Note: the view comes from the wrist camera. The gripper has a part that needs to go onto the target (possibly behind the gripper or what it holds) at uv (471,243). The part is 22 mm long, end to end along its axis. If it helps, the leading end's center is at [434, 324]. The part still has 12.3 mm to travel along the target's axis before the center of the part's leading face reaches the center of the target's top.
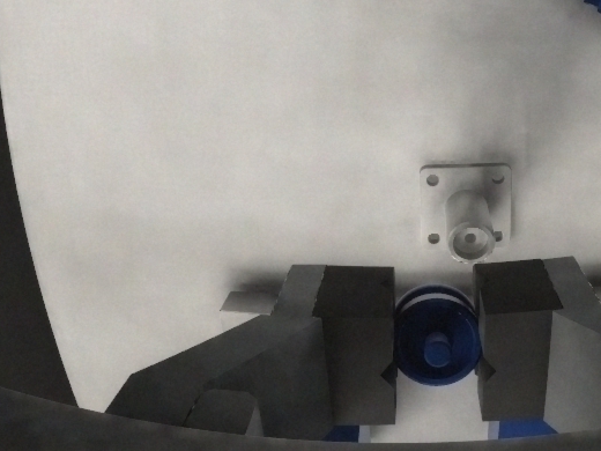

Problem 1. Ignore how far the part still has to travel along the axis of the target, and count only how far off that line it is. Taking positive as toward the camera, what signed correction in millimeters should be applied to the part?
+7.7 mm
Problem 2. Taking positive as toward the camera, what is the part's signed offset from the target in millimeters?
-7.7 mm
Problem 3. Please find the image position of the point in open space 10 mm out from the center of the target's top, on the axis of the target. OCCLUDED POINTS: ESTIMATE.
[475, 272]
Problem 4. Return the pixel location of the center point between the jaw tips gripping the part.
[434, 301]
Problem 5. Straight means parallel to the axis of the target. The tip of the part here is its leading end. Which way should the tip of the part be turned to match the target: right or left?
Right
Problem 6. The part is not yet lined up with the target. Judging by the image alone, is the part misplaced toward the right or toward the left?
Toward the left
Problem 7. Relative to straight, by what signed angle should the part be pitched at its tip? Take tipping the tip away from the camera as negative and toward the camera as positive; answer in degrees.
+24°
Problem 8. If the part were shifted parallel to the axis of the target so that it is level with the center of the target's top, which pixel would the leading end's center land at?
[433, 285]
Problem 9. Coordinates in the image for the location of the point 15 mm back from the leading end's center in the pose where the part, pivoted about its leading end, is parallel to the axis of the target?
[435, 384]
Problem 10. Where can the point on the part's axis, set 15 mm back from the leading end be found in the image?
[436, 343]
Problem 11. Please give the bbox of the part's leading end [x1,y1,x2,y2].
[390, 282, 478, 365]
